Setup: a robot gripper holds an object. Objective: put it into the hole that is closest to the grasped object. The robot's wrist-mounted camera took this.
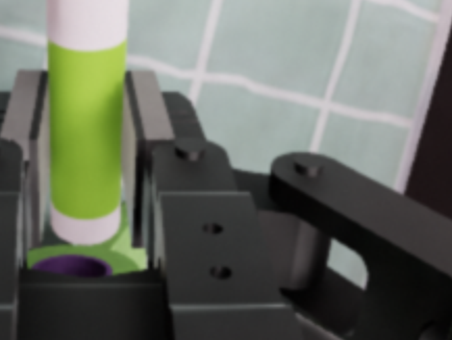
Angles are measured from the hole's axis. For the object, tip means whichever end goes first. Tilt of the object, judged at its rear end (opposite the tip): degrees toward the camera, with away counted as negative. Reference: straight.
20°
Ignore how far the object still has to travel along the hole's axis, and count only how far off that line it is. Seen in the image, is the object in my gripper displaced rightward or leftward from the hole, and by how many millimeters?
Rightward, 3.4 mm
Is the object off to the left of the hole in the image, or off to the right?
It's off to the right.
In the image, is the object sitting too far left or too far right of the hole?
Right
